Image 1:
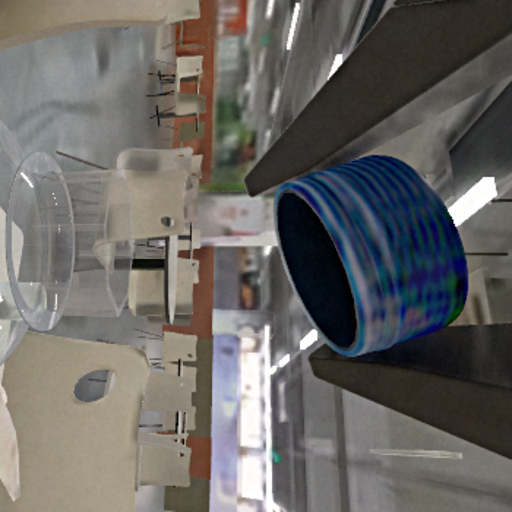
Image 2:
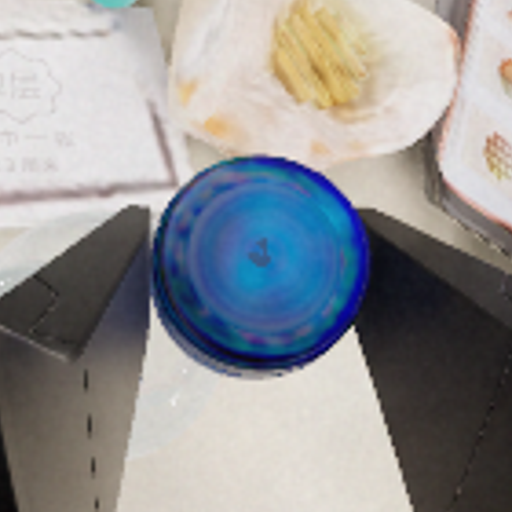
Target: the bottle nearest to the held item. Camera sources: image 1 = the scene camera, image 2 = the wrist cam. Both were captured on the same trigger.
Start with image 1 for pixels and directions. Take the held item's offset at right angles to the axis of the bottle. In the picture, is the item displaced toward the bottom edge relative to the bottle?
Yes
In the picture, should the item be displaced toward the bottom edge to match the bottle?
No
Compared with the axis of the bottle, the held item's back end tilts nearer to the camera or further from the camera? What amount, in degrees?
6° further
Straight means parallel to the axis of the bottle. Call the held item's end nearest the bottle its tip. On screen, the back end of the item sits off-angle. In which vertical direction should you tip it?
Down
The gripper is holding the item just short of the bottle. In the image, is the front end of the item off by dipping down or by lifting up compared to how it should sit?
down
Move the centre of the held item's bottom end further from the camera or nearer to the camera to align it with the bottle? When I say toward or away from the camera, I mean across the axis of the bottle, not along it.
nearer
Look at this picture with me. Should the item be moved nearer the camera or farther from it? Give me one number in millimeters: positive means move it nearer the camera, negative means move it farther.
+7.0 mm
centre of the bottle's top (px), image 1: (120, 242)
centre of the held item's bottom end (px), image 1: (309, 270)
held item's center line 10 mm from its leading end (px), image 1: (368, 251)
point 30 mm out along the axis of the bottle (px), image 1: (300, 241)
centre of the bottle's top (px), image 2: (154, 328)
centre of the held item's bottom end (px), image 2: (251, 279)
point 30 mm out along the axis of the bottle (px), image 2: (215, 323)
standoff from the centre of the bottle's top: 33.0 mm
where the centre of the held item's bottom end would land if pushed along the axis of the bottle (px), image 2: (178, 294)
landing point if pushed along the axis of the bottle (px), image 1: (127, 268)
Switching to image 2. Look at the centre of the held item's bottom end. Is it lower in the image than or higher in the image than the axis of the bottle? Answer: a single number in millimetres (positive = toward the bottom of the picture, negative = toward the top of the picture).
-6.0
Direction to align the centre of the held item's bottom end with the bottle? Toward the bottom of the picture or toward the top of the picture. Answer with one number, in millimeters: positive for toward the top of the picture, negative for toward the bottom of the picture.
-6.0
